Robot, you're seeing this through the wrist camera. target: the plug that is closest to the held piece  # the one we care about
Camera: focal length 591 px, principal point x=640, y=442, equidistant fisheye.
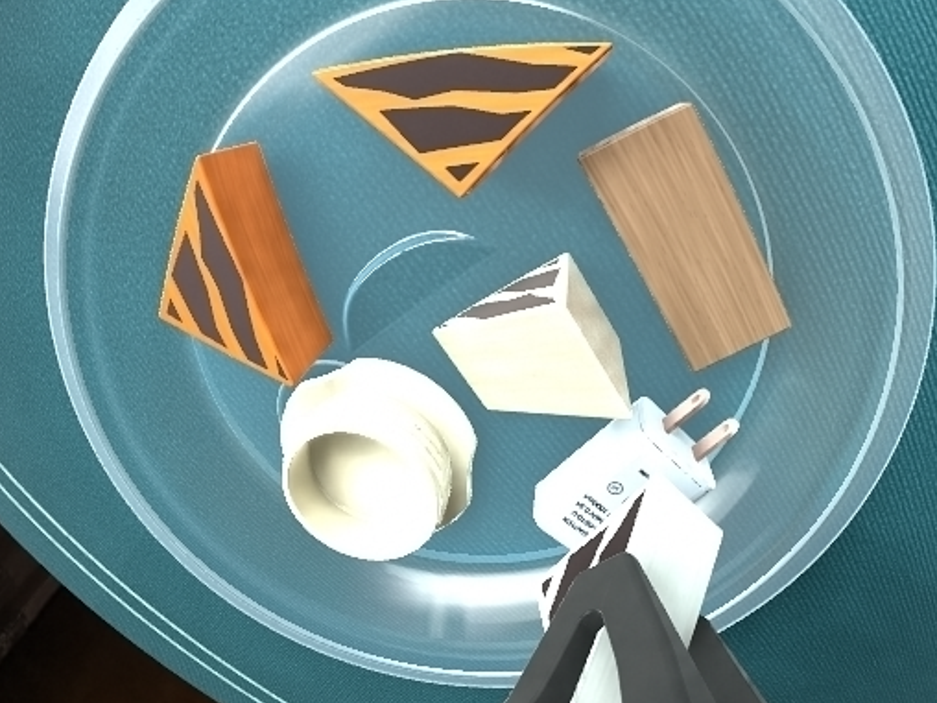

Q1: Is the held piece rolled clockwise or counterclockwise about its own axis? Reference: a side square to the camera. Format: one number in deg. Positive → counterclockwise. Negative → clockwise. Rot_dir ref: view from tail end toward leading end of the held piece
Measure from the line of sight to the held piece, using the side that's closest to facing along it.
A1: 21.8
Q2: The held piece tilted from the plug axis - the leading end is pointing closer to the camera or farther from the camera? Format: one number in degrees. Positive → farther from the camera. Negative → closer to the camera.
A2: 5.2
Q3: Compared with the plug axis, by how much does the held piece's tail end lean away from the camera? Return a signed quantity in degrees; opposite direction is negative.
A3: -5.2
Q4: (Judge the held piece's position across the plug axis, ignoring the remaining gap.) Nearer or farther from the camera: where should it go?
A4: nearer
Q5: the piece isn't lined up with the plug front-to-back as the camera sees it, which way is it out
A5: back, away from the camera
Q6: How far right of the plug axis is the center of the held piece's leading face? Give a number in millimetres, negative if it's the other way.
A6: 0.1
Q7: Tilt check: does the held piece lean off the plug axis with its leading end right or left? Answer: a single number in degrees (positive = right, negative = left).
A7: -12.0
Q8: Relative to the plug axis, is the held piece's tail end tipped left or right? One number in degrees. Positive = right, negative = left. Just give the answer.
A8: 12.0
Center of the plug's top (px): x=624, y=508
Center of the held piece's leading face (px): x=630, y=557
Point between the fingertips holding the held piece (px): x=646, y=597
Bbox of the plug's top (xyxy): [534, 431, 716, 573]
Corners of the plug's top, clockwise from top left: x=534, y=526, x=652, y=431, x=716, y=489, x=601, y=573
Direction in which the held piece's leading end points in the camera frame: [-0.29, -0.43, 0.86]
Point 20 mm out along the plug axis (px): x=630, y=560
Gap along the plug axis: 17.2 mm
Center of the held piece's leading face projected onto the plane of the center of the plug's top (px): x=625, y=513
